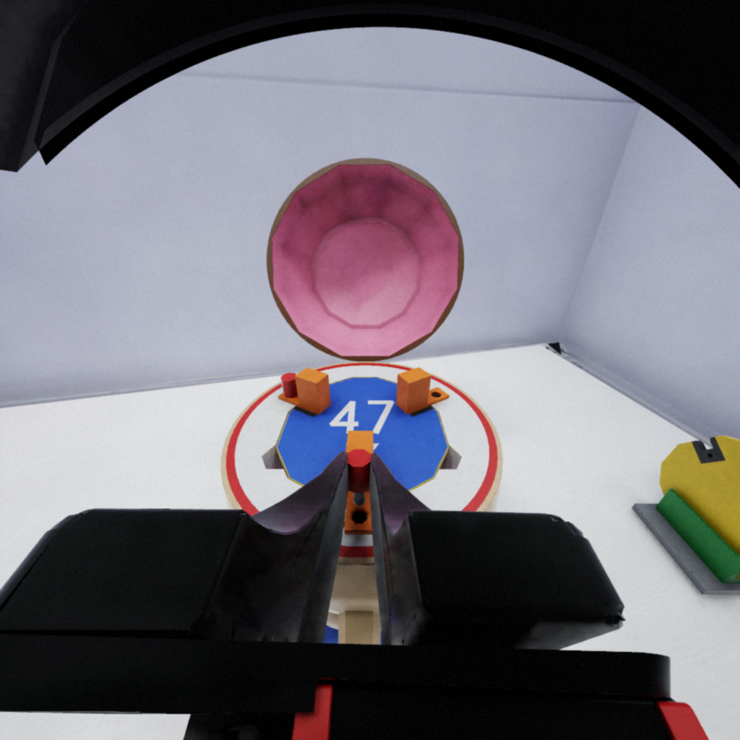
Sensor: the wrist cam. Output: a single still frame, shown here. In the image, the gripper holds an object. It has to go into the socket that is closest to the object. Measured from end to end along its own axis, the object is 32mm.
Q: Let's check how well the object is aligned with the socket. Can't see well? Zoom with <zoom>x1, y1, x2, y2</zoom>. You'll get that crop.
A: <zoom>300, 450, 400, 550</zoom>
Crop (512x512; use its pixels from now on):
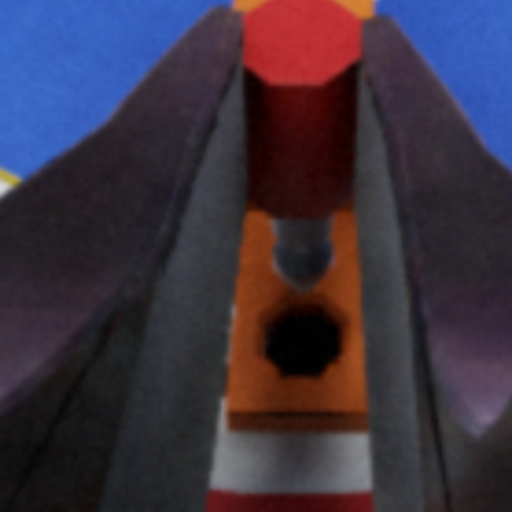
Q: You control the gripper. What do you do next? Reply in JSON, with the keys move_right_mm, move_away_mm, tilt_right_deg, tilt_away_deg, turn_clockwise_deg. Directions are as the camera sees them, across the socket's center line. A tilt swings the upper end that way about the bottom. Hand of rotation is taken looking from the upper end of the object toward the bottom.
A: {"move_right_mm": -0.4, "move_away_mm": -4.5, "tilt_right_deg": -1, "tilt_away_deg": -6, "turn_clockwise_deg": 0}
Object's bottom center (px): [304, 284]
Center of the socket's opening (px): [302, 335]
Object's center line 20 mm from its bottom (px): [300, 132]
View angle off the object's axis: 41°
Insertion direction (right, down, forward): [0.00, 0.86, 0.51]
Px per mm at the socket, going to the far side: 9.5
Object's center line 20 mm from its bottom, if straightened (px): [299, 149]
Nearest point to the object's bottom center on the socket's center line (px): [301, 326]
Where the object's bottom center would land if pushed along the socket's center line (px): [304, 293]
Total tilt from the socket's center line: 6°
